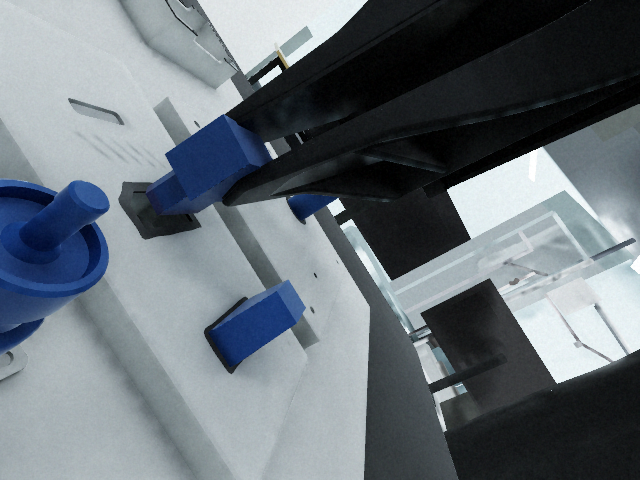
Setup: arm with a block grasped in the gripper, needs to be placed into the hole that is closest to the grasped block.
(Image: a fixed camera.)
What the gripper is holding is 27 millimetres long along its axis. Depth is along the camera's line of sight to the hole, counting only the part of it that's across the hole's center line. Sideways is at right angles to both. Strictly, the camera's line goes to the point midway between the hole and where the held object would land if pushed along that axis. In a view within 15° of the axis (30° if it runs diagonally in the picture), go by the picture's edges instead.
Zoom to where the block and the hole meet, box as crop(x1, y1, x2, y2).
crop(110, 100, 290, 280)
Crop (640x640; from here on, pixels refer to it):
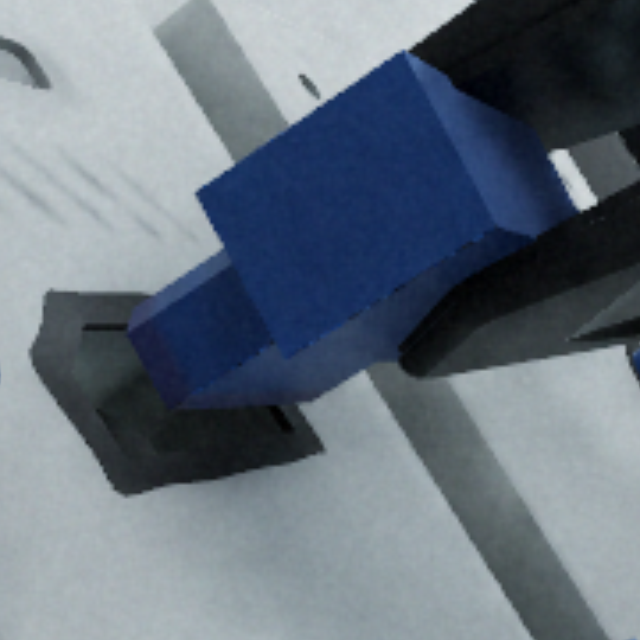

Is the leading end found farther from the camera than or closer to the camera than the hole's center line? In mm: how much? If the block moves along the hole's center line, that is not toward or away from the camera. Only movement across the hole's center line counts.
Farther, 3.1 mm

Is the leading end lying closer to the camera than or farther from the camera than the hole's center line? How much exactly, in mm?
Farther, 3.1 mm

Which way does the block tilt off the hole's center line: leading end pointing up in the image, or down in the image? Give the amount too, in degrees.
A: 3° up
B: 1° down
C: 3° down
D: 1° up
A

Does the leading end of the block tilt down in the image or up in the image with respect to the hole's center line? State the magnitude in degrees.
Up, 3°

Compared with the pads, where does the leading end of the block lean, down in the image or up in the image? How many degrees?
0°

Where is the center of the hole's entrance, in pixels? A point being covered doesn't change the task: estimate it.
[183, 384]

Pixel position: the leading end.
[221, 359]

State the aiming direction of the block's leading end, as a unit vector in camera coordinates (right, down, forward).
[-0.86, 0.46, 0.21]

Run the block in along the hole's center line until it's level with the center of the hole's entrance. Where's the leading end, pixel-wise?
[204, 371]

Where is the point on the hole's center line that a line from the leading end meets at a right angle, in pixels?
[200, 371]

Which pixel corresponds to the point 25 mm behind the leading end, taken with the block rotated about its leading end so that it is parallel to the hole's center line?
[487, 165]
